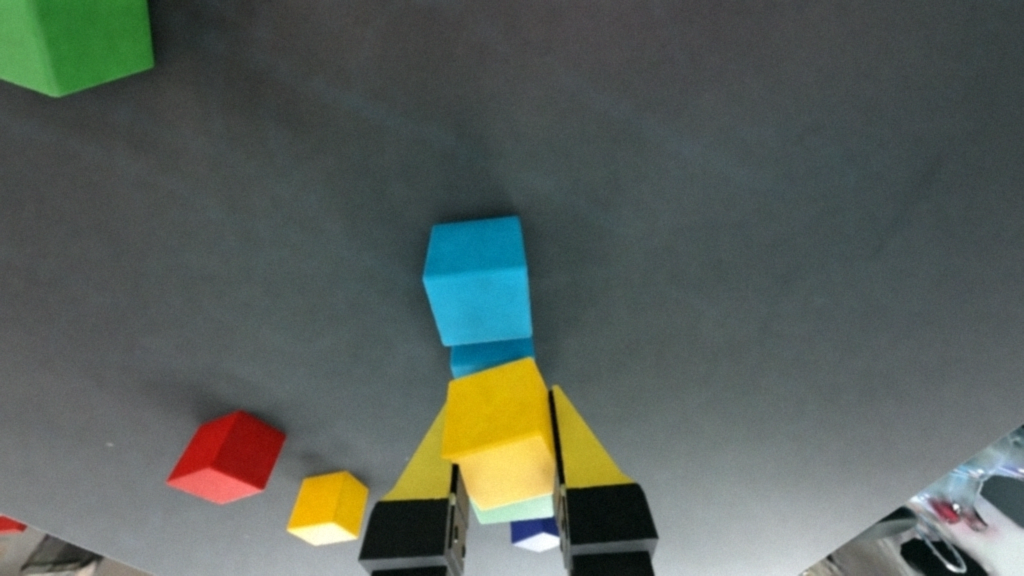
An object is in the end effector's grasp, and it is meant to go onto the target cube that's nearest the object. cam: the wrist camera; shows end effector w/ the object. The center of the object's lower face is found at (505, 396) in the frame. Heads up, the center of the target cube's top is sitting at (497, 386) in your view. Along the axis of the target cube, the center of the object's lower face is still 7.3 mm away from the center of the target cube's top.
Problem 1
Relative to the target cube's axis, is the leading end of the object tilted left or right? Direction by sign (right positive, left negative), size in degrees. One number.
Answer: +1
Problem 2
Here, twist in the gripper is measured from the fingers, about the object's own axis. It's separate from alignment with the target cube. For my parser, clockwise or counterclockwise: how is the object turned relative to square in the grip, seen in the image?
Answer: counterclockwise
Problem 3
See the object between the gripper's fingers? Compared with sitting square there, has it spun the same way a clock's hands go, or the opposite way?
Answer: It has spun the opposite way to a clock's hands, by 16°.
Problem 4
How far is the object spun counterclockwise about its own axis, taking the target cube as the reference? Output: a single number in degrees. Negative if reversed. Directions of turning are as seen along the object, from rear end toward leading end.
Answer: +15
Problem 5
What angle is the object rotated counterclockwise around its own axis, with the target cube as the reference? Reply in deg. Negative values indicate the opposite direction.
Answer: +15
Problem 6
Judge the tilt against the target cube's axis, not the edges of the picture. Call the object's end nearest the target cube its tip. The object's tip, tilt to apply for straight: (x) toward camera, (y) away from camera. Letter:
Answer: x
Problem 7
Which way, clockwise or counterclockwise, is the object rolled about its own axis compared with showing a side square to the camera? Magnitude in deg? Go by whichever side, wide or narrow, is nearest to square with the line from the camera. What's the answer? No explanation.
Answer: Counterclockwise, 19°
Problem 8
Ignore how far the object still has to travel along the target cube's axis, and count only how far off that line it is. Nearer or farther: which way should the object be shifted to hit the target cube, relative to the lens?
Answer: Farther
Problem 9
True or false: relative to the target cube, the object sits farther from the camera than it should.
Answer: False
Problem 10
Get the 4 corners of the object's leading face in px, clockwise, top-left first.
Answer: (448, 380), (531, 354), (557, 410), (482, 431)
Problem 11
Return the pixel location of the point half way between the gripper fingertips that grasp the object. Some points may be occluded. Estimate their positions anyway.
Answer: (505, 410)
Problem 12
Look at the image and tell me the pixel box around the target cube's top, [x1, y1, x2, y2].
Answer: [449, 356, 538, 412]
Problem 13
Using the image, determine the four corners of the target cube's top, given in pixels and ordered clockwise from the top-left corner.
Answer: (449, 365), (535, 356), (538, 404), (463, 412)
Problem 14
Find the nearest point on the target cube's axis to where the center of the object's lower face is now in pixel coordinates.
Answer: (497, 403)
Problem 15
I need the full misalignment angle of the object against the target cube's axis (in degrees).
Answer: 8°
